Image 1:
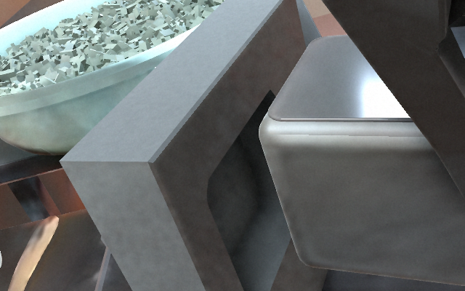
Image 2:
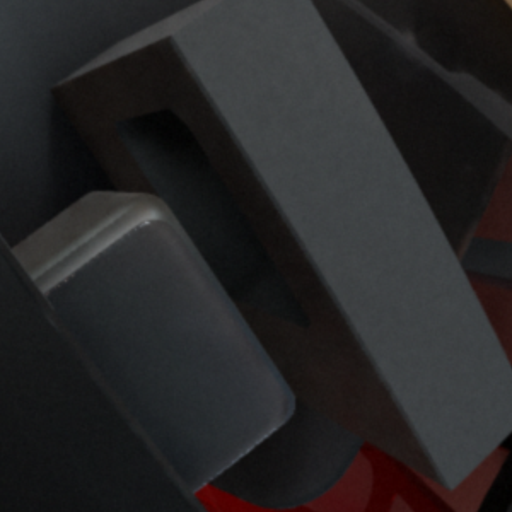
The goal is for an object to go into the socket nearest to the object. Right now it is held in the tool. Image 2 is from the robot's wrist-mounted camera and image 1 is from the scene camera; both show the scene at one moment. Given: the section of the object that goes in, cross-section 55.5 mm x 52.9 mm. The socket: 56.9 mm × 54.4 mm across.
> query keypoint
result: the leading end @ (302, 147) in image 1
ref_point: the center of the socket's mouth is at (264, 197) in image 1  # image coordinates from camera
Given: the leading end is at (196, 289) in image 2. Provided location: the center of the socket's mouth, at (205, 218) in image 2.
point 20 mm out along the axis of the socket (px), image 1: (325, 200)
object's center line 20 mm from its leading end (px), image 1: (370, 146)
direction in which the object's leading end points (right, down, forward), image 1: [-0.89, 0.01, 0.46]
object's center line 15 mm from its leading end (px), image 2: (139, 333)
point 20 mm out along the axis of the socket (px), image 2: (136, 271)
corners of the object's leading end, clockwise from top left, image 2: (97, 183), (161, 189), (313, 414), (219, 358)
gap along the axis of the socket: 14 mm
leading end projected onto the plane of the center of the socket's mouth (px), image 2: (246, 249)
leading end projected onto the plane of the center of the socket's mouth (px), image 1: (260, 147)

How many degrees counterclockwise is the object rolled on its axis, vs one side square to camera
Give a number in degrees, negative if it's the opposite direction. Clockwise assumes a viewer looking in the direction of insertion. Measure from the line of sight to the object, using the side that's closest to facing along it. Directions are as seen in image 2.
-18.9

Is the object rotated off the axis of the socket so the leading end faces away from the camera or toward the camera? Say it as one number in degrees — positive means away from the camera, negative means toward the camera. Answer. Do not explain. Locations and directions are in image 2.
+0.3

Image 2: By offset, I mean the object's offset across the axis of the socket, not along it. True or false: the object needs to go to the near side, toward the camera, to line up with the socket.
False

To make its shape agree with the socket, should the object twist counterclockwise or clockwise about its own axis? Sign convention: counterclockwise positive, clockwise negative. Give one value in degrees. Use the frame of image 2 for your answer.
-0.6
